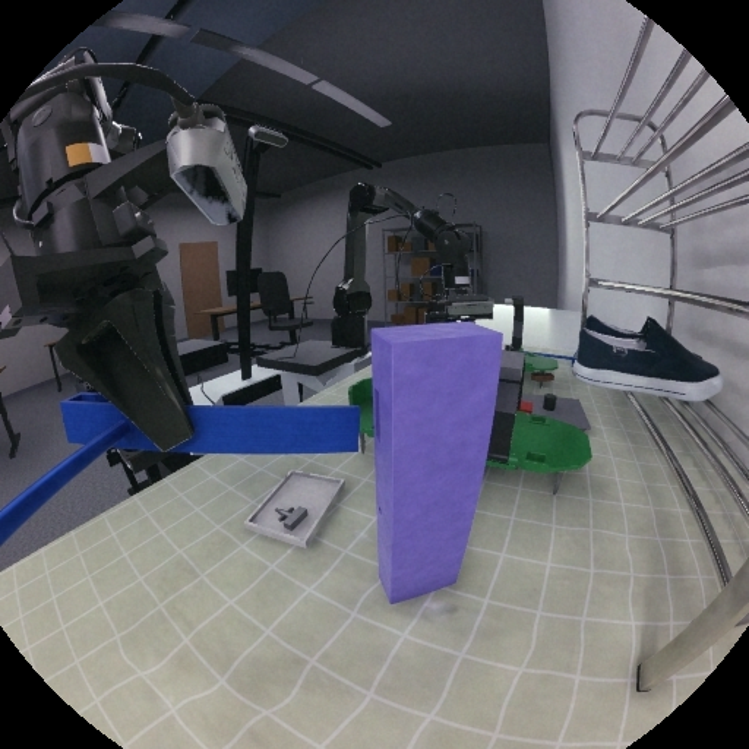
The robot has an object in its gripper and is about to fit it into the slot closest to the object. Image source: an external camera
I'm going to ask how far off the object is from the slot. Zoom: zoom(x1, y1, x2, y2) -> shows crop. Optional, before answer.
zoom(170, 310, 400, 540)
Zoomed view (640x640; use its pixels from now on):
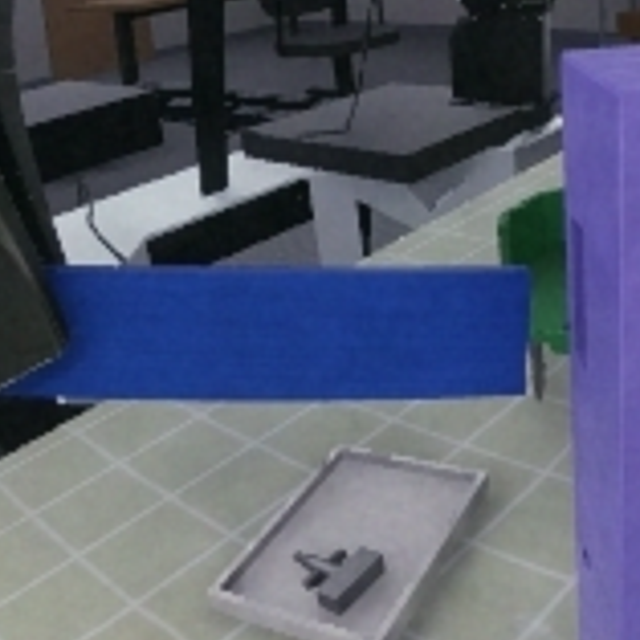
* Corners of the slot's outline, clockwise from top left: (571, 215), (583, 230), (586, 372), (575, 354)

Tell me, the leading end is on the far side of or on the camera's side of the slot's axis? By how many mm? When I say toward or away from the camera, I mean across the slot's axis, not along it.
Hard to tell from this view: somewhere between 7 mm to the far side and 19 mm to the far side. I'd look again from closer, or from another side.
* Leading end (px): (526, 331)

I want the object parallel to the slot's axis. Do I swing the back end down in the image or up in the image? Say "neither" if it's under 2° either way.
Down

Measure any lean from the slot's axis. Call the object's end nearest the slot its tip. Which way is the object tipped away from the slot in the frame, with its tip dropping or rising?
dropping
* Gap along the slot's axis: 7 mm
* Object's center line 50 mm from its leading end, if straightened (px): (250, 372)
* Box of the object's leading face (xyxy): [522, 264, 531, 395]
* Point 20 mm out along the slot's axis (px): (460, 315)
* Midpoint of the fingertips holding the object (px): (34, 363)

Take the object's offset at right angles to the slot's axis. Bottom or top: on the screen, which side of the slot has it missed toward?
bottom
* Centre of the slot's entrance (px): (579, 296)
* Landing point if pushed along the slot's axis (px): (562, 325)
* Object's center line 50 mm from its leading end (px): (246, 335)
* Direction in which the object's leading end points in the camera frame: [0.97, 0.01, 0.26]
